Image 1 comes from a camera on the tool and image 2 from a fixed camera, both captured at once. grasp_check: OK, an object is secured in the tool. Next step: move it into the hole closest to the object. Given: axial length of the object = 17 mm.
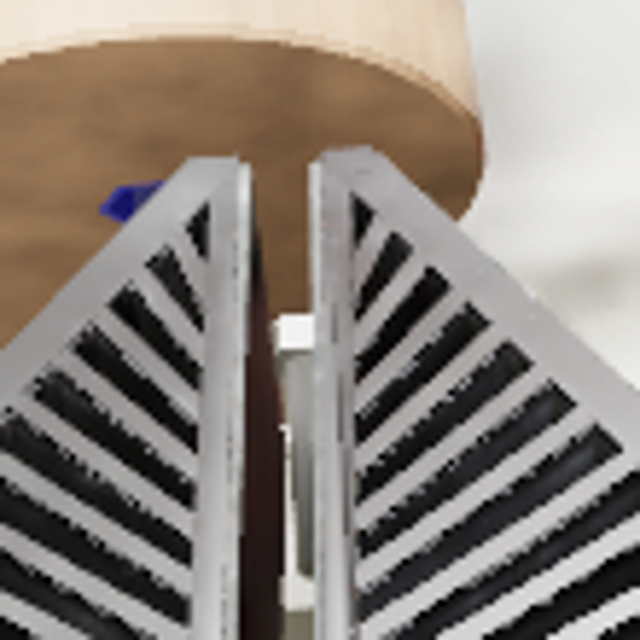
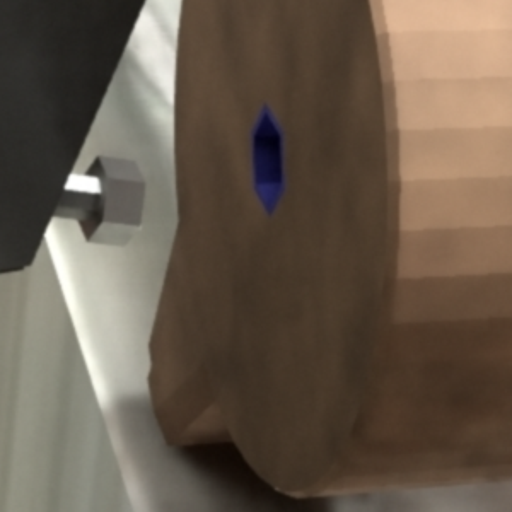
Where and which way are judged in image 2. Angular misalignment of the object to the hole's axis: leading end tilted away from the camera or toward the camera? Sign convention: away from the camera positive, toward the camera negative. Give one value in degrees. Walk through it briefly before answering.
If it were straight, the object would be seen about 75° from end-on
It's seen about 69° from end-on
Its rear end leans 75 - 69 = 6° toward the camera, so its leading end points away from the camera
Final answer: 6
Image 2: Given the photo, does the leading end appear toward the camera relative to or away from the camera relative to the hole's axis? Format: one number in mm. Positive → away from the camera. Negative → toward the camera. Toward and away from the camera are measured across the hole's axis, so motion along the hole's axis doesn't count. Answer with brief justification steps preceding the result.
Image 2: leading end at (129, 203), hole at (267, 160)
Image 1: leading end at (302, 336), hole at (153, 205)
Let g be the gap along the axis, d the offset away from image 2's camera, and s the offset downward in image 2
s ≈ 2.4 mm
In image 2 it looks 8.3 mm out along the axis: 0.95 g + 0.32 d = 8.3
In image 1 it looks 8.6 mm across the axis (right is positive): -0.81 d + 0.59 s = 8.6
Solving: g = 11.7 mm, d = -8.9 mm
Final answer: -8.9
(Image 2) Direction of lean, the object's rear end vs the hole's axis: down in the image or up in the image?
up
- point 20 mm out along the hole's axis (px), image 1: (170, 488)
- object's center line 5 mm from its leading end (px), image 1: (307, 402)
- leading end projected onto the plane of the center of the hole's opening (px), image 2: (315, 196)
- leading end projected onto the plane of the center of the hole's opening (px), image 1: (286, 172)
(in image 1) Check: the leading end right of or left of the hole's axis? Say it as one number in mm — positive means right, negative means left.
8.7
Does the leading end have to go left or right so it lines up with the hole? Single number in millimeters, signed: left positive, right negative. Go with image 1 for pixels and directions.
8.7
